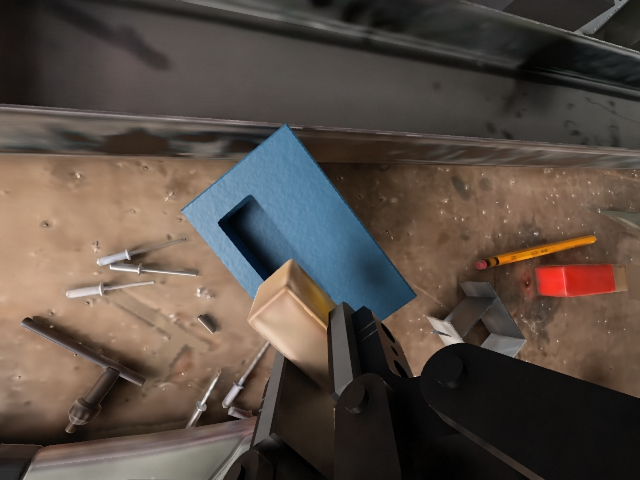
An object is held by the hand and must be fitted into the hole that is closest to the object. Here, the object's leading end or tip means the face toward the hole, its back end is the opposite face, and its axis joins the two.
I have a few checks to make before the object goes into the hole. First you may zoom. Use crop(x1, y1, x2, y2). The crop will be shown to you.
crop(200, 160, 520, 480)
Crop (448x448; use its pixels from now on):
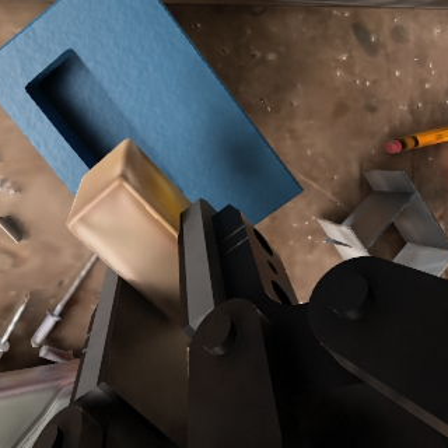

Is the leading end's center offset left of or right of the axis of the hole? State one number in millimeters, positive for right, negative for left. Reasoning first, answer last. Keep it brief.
Leading end at [179, 231], hole at [106, 142]
Gap along the axis ≈ 27.8 mm
Pushed straight in, it lands at [180, 197]
Its miss has a component of 87.4 px right
Scale that way ≈ 3.04 px/mm
Offset = 87.4 / 3.04 = 28.8 mm
So: +28.8

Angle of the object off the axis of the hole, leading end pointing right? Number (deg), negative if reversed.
-7

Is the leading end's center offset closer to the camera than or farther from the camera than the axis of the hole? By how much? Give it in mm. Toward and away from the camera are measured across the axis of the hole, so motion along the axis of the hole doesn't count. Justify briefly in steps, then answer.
Leading end at [179, 231], hole at [106, 142]
Gap along the axis ≈ 27.8 mm
Pushed straight in, it lands at [180, 197]
Its miss has a component of 27.8 px farther from the camera
Scale that way ≈ 2.95 px/mm
Offset = 27.8 / 2.95 = 9.4 mm
So: 9.4 mm farther

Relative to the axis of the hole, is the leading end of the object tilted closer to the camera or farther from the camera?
Closer

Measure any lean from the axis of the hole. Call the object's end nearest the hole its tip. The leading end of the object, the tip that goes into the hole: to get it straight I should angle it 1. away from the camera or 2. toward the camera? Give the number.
1

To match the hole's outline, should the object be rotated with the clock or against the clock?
with

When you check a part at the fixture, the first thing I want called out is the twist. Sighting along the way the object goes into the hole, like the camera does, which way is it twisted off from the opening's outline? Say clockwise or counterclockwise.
counterclockwise

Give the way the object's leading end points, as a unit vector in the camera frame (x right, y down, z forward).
[-0.02, -0.34, 0.94]

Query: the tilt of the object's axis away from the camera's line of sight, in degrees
35
